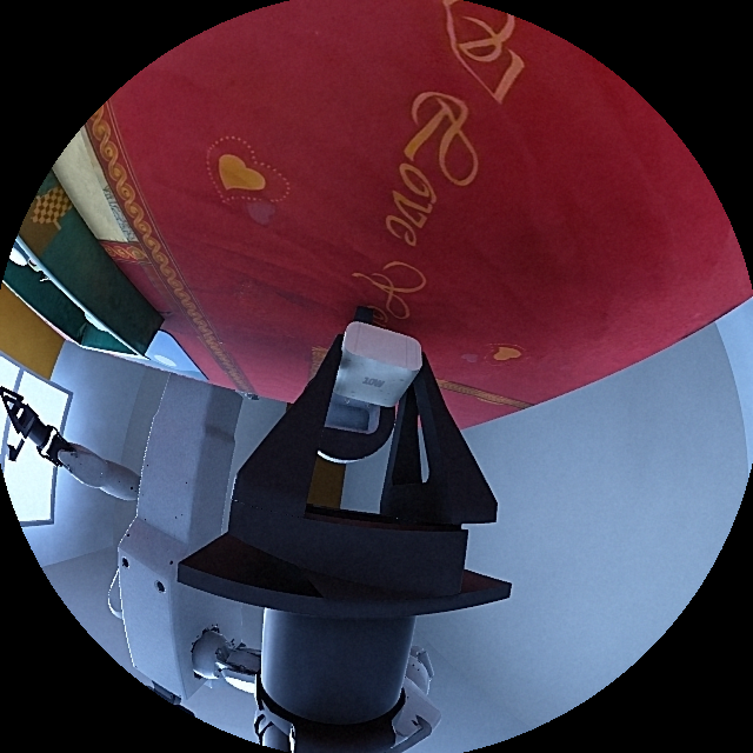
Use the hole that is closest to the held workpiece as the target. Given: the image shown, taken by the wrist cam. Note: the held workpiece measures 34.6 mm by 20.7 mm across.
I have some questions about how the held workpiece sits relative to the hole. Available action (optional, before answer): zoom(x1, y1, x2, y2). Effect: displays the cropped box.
zoom(280, 330, 410, 460)
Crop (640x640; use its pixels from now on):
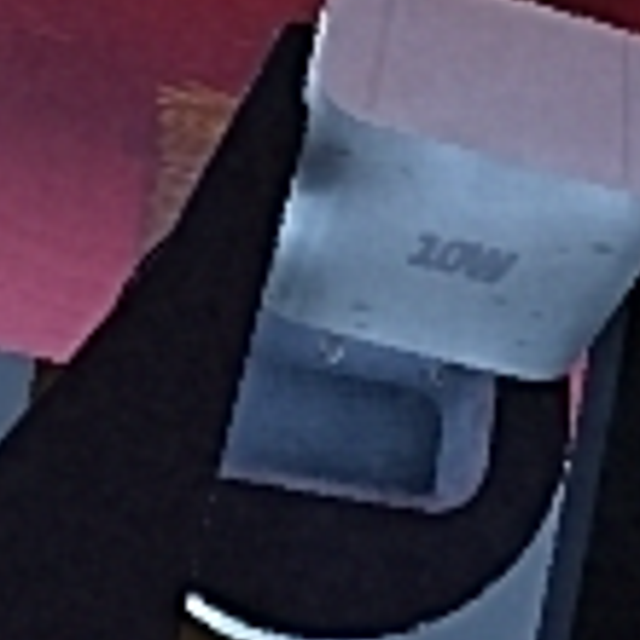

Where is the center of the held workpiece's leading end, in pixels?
[385, 351]

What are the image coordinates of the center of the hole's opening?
[334, 398]

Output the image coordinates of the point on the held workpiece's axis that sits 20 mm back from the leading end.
[434, 248]

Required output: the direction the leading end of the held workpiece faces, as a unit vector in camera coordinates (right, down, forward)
[-0.30, 0.59, 0.75]

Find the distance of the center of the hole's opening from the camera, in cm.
16.8 cm

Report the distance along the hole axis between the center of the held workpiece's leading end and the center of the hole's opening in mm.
Can't tell exactly from nearly end-on: probably 12 to 29 mm. A look from the side would help.

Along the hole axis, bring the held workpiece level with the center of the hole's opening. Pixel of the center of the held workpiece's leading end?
[364, 397]

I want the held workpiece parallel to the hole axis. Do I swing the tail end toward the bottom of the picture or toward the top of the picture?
down

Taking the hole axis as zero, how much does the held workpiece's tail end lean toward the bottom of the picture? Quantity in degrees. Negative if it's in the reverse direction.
-16

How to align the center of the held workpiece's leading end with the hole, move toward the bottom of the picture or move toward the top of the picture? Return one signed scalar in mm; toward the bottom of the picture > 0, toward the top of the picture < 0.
0.4

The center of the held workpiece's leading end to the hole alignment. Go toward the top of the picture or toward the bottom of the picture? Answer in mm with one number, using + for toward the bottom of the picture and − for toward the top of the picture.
0.4

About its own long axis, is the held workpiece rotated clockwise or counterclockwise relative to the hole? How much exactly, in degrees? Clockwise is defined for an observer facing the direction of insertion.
2 degrees clockwise

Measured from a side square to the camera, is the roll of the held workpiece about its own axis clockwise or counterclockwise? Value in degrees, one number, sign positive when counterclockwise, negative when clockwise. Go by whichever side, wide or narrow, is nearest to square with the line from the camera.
14

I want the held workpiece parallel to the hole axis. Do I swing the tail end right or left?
left
